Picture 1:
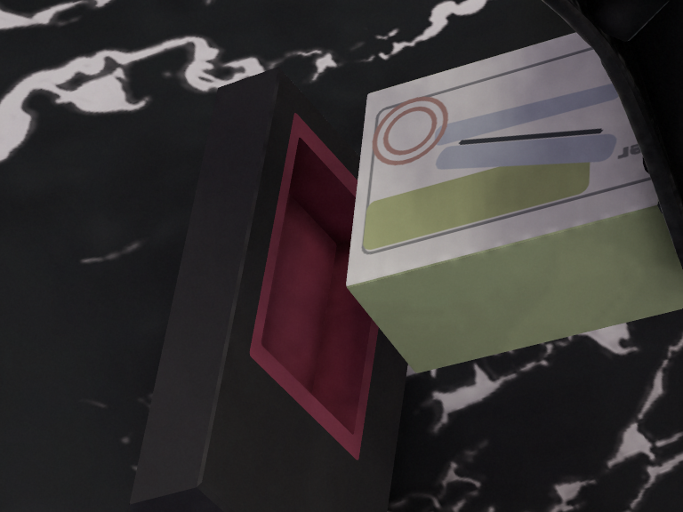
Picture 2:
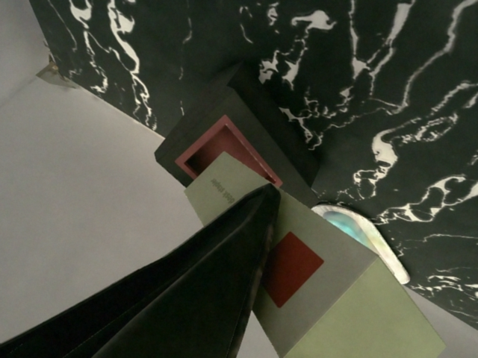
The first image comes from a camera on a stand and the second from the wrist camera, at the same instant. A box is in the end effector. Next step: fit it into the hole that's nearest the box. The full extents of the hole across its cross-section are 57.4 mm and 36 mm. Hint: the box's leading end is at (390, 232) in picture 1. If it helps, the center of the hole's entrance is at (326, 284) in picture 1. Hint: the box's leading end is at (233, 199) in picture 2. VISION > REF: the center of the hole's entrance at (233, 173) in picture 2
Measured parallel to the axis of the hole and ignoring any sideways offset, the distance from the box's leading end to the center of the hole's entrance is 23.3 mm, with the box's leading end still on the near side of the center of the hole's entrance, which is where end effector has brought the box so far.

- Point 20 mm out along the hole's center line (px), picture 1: (403, 261)
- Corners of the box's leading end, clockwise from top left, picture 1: (366, 92), (432, 182), (415, 375), (344, 286)
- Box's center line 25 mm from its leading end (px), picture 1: (497, 203)
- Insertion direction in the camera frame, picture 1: [-0.83, 0.25, 0.50]
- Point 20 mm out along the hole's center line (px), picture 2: (243, 185)
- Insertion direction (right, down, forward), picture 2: [-0.33, -0.38, 0.86]
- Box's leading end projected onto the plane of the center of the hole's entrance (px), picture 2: (222, 184)
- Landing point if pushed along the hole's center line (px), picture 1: (299, 259)
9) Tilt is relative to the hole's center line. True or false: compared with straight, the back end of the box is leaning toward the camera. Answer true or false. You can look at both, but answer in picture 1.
false
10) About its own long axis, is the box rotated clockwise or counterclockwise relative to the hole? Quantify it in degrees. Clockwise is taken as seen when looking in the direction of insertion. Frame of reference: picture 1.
0°
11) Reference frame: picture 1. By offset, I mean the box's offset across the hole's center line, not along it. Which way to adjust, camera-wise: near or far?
Far.
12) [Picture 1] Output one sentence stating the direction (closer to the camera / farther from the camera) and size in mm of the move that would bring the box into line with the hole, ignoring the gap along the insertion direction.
Move it 8 mm farther from the camera.
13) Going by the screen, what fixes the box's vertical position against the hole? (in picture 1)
Bring it lower
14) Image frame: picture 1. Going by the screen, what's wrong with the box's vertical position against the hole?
It's high
